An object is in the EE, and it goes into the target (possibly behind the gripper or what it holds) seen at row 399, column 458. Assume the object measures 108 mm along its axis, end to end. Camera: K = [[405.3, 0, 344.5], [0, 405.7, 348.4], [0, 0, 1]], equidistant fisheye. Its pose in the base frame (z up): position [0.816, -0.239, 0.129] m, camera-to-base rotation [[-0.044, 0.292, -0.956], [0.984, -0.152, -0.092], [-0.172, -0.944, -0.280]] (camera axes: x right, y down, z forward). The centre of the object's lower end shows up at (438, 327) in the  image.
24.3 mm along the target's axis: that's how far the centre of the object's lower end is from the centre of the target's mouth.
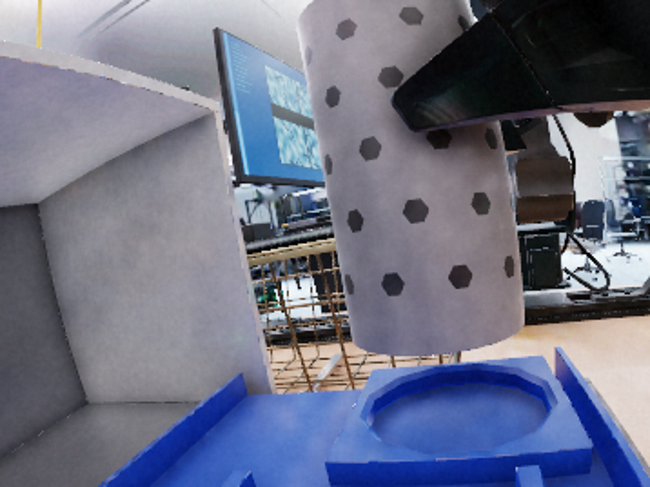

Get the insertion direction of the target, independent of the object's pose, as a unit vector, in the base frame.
[0.00, 0.00, -1.00]

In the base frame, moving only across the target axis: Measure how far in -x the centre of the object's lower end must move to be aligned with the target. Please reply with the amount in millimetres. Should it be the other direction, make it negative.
-6.2

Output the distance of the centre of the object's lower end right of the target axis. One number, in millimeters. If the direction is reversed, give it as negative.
-4.5

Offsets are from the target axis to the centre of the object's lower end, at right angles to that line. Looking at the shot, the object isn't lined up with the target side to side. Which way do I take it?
Right

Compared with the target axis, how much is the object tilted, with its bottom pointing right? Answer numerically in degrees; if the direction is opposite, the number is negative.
-0.1

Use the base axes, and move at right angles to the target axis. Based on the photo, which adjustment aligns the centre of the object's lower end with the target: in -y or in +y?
+y

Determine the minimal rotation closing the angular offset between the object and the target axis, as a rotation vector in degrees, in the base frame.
[0, 0, 0]

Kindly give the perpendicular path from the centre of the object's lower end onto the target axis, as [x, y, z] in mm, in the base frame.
[6.2, 3.5, 0.0]

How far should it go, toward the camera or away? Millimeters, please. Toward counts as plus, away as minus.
+5.6 mm

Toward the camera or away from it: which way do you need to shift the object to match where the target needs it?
Toward

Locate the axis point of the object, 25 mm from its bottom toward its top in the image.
(428, 252)

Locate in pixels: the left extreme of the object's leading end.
(354, 336)

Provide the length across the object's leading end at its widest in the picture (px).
173

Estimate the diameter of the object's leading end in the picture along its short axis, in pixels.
46

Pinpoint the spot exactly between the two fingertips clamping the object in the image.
(383, 144)

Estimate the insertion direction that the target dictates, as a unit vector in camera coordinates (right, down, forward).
[0.17, 0.94, 0.28]

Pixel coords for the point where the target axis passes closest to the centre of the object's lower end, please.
(452, 330)

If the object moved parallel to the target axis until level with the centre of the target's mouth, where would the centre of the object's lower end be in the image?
(444, 393)
